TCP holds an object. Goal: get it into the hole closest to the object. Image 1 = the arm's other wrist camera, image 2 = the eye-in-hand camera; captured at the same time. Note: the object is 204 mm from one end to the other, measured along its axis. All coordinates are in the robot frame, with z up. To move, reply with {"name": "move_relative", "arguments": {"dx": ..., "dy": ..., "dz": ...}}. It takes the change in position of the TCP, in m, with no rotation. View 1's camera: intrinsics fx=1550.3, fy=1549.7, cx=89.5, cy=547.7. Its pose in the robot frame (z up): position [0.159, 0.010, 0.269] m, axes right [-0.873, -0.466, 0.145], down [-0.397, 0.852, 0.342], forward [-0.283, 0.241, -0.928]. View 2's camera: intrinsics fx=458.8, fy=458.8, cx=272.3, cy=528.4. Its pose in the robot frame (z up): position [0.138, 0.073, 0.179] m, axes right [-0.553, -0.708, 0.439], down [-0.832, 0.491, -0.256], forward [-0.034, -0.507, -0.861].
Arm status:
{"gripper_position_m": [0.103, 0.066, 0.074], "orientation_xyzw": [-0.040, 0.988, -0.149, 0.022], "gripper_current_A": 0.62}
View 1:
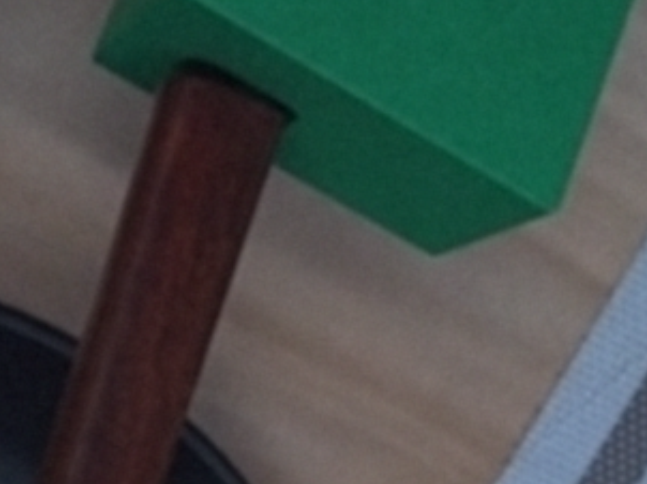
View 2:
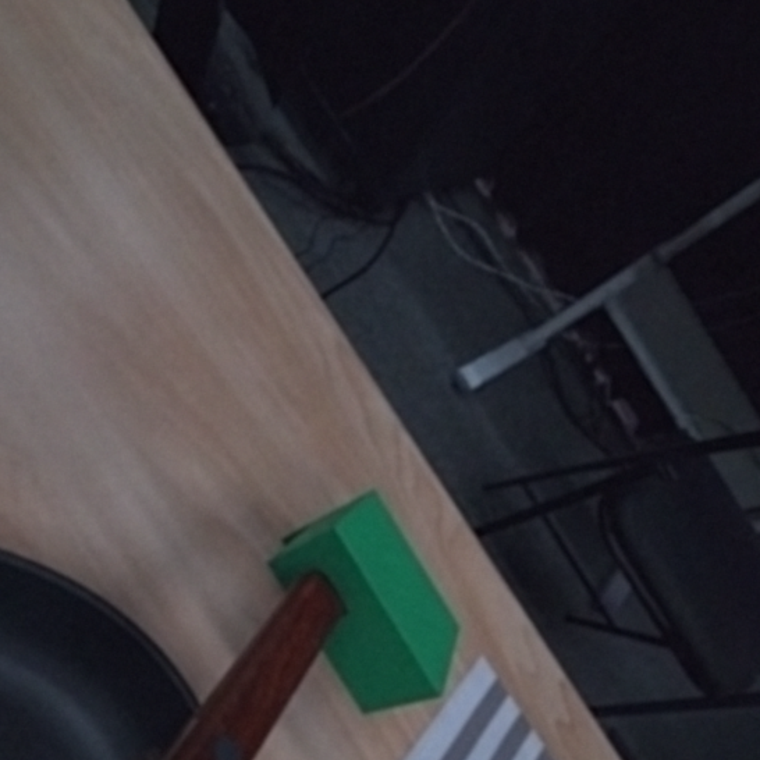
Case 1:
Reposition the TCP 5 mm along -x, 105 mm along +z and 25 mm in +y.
{"name": "move_relative", "arguments": {"dx": -0.005, "dy": 0.025, "dz": 0.105}}
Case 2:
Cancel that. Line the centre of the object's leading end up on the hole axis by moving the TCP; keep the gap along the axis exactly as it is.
{"name": "move_relative", "arguments": {"dx": -0.001, "dy": 0.001, "dz": -0.001}}
